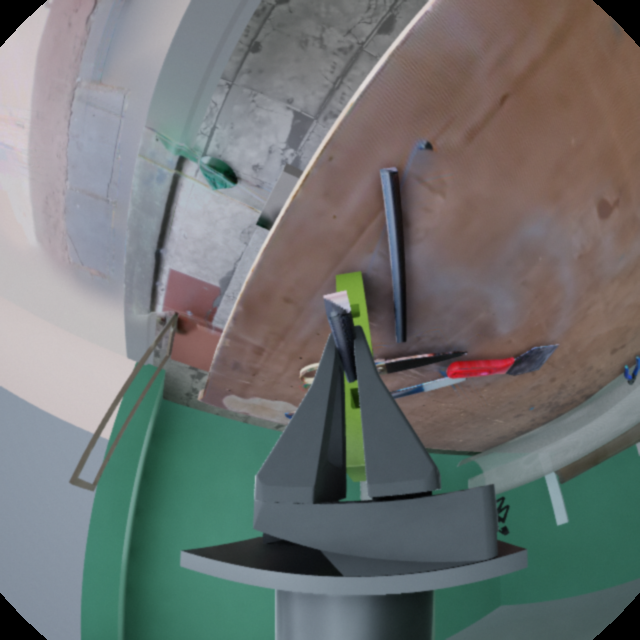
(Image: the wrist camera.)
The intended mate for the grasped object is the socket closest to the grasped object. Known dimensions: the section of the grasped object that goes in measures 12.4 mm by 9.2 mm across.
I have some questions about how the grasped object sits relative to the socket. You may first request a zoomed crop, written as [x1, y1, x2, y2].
[290, 300, 410, 420]
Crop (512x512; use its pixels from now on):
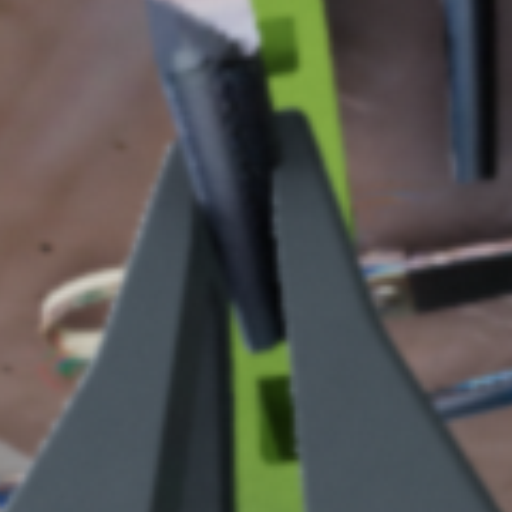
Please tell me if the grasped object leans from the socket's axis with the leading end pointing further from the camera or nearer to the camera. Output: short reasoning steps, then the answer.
Leading end at [274, 308]
50 mm back along its center line: [211, 54]
If it were straight, that would be at [207, 38]
The difference has a component of 16.6 px nearer to the camera
At about 7.64 px/mm, that's 16.6 / 7.64 = 2.2 mm
Its back end leans asin(2.2 / 50) = 3° that way, so its leading end points further from the camera
So: further
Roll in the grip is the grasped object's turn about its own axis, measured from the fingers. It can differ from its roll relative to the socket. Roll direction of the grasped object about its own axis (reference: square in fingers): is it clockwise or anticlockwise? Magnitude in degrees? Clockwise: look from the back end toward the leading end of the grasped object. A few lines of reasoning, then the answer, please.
Across its leading end, its midline runs from [238, 315] to [310, 300]
Square in the fingers, that would run from [238, 311] to [311, 304]
So it's rolled about 7° anticlockwise
So: anticlockwise, 7°
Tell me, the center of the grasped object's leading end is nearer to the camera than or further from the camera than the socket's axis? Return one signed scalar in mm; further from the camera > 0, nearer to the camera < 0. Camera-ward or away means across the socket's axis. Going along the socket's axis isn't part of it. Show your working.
Leading end at [274, 308], socket at [296, 416]
Gap along the axis ≈ 31.8 mm
Pushed straight in, it lands at [300, 416]
Its miss has a component of 0.6 px nearer to the camera
Scale that way ≈ 6.0 px/mm
Offset = 0.6 / 6.0 = 0.1 mm
So: -0.1
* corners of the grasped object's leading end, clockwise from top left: [232, 276], [302, 261], [319, 340], [246, 356]
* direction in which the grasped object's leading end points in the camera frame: [0.21, 0.62, 0.76]
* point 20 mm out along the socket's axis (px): [280, 353]
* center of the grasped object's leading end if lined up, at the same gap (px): [270, 308]
